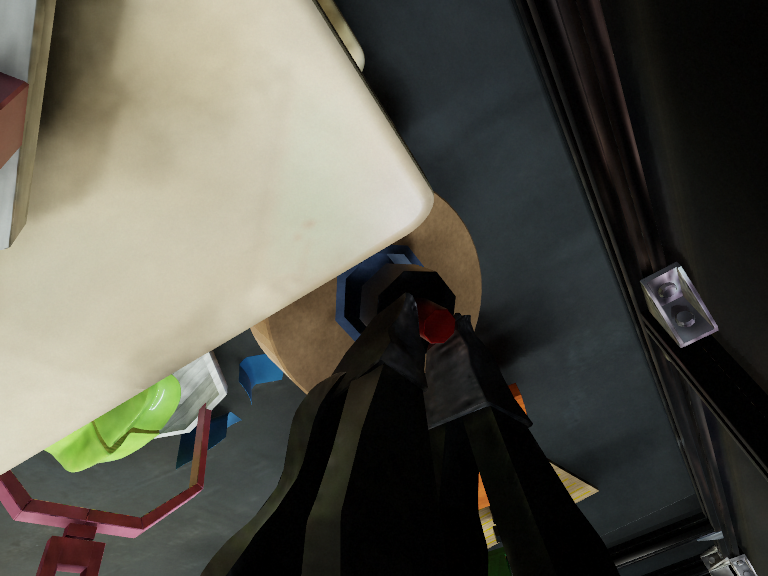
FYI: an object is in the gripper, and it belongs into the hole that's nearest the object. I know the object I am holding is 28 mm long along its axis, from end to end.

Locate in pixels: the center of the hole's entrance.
[385, 297]

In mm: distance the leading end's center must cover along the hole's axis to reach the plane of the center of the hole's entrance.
7.3 mm

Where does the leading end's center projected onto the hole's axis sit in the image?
[396, 300]

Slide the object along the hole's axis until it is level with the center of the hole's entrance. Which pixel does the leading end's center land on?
[386, 299]

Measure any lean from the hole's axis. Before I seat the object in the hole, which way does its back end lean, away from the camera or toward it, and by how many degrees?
Toward the camera, by 4 degrees.

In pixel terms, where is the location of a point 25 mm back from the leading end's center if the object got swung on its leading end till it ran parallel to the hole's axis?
[442, 315]

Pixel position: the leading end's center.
[397, 302]
